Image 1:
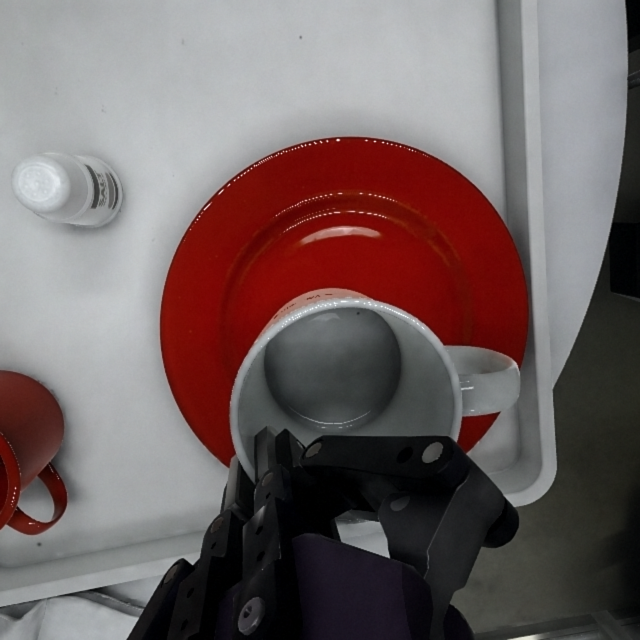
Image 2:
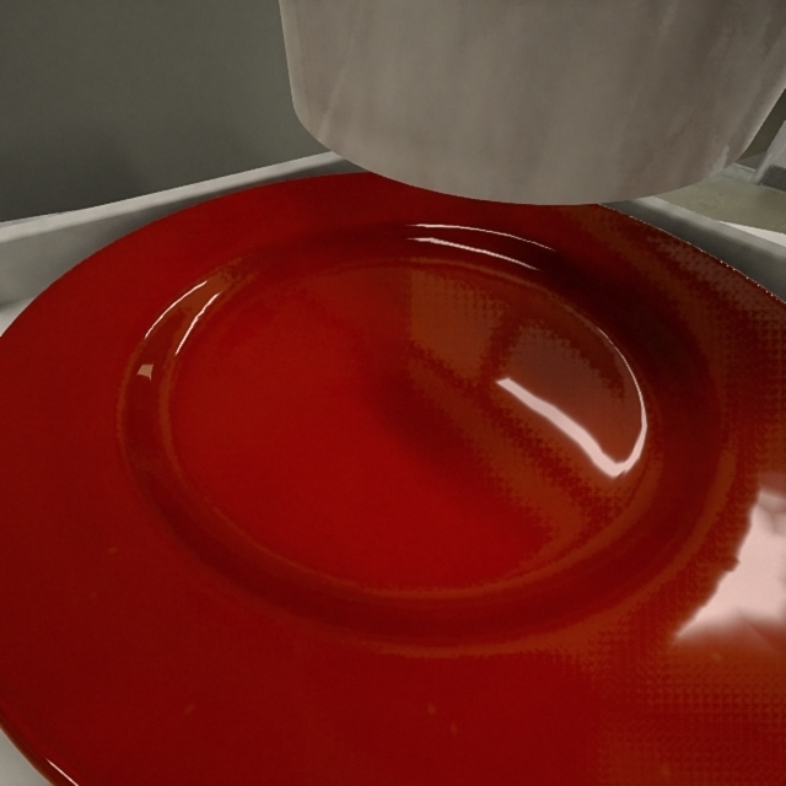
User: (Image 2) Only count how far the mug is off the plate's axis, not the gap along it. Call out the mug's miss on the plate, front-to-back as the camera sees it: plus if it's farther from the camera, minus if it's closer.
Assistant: -23 mm
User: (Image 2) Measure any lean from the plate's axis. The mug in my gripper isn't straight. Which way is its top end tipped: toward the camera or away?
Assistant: Toward the camera.
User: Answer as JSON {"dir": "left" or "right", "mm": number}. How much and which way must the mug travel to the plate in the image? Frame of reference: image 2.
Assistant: {"dir": "left", "mm": 21}
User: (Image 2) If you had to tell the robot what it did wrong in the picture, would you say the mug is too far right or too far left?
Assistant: I'd say it's too far right.
